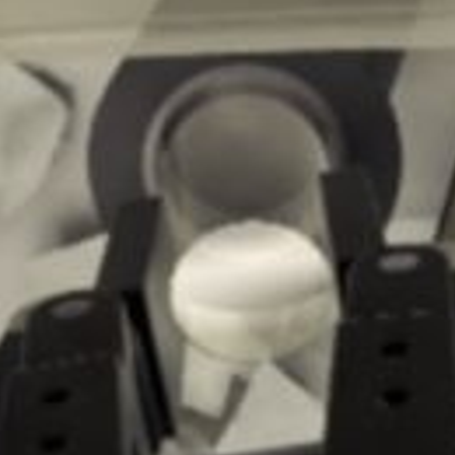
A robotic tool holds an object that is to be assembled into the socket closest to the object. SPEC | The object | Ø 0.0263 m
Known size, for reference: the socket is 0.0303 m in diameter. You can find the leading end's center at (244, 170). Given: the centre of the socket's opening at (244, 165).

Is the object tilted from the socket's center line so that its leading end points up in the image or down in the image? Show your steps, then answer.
Leading end at (244, 170)
30 mm back along its center line: (250, 261)
If it were straight, that would be at (244, 222)
The difference has a component of 39.8 px down in the image
At about 6.82 px/mm, that's 39.8 / 6.82 = 5.8 mm
Its back end leans asin(5.8 / 30) = 11° that way, so its leading end points up in the image
Final answer: Up

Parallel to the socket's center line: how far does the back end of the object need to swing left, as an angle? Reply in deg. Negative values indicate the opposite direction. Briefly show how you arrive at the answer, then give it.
Leading end at (244, 170)
30 mm back along its center line: (250, 261)
If it were straight, that would be at (244, 222)
The difference has a component of 5.9 px right
At about 7.15 px/mm, that's 5.9 / 7.15 = 0.8 mm
Its back end leans asin(0.8 / 30) = 2° that way, so its leading end points left
Final answer: +2
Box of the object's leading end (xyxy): [163, 95, 325, 241]
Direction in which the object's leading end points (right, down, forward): [-0.03, -0.53, 0.85]
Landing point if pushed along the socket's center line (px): (244, 163)
